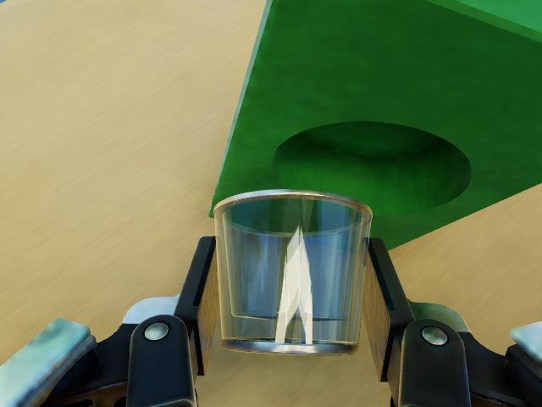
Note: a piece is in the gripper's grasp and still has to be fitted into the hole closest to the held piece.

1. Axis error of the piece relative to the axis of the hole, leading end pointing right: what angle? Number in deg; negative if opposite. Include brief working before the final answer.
Leading end at (292, 215)
30 mm back along its center line: (290, 313)
If it were straight, that would be at (276, 311)
The difference has a component of 13.4 px right
At about 3.44 px/mm, that's 13.4 / 3.44 = 3.9 mm
Its tail end leans asin(3.9 / 30) = 7° that way, so its leading end points left
Answer: -7
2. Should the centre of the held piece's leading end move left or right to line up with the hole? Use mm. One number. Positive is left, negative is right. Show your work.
Leading end at (292, 215), hole at (365, 178)
Gap along the axis ≈ 8.1 mm
Pushed straight in, it lands at (295, 192)
Its miss has a component of 66.8 px left
Scale that way ≈ 3.33 px/mm
Offset = 66.8 / 3.33 = 20.1 mm
Answer: -20.1
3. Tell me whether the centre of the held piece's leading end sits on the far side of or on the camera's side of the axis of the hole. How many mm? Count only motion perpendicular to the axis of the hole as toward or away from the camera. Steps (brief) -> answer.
Leading end at (292, 215), hole at (365, 178)
Gap along the axis ≈ 8.1 mm
Pushed straight in, it lands at (295, 192)
Its miss has a component of 21.9 px away from the camera
Scale that way ≈ 1.46 px/mm
Offset = 21.9 / 1.46 = 15.0 mm
Answer: Far side, 15.0 mm
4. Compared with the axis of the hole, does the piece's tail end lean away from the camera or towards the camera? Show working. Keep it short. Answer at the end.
If it were straight, the piece would be seen about 69° from end-on
It's seen about 74° from end-on
Its tail end leans 74 - 69 = 5° away from the camera, so its leading end points towards the camera
Answer: Away
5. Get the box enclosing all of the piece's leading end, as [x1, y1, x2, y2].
[213, 188, 372, 233]
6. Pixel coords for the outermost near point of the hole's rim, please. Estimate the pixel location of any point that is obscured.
(382, 122)
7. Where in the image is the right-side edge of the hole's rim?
(465, 189)
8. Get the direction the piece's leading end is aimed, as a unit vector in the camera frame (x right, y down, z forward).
[0.03, -0.95, 0.30]
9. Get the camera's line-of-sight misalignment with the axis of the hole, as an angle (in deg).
62°
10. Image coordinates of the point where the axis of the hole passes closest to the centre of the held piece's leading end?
(362, 204)
